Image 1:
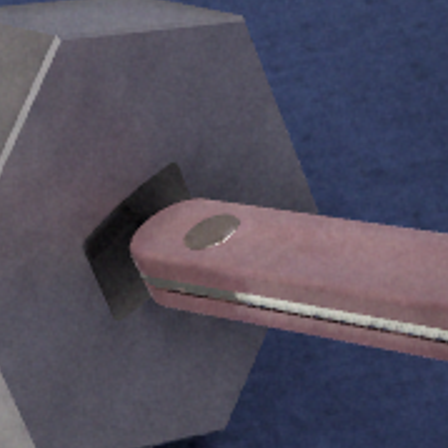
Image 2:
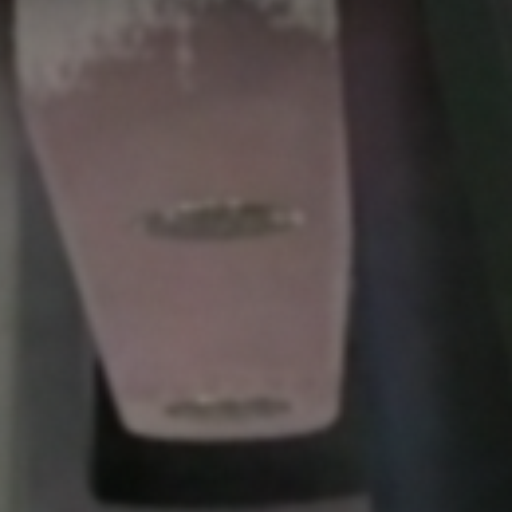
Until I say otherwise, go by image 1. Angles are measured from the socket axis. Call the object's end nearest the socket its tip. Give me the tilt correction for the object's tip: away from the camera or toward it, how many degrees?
Toward the camera, 4°
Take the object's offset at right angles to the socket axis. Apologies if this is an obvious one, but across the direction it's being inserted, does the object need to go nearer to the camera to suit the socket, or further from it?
nearer
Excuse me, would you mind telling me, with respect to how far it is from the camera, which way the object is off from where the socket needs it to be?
Too far from the camera
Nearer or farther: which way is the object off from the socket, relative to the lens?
Farther
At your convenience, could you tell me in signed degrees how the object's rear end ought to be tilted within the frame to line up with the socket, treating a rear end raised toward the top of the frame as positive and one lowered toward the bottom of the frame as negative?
-5°
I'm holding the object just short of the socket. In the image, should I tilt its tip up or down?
Up
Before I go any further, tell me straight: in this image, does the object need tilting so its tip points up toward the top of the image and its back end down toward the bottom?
Yes
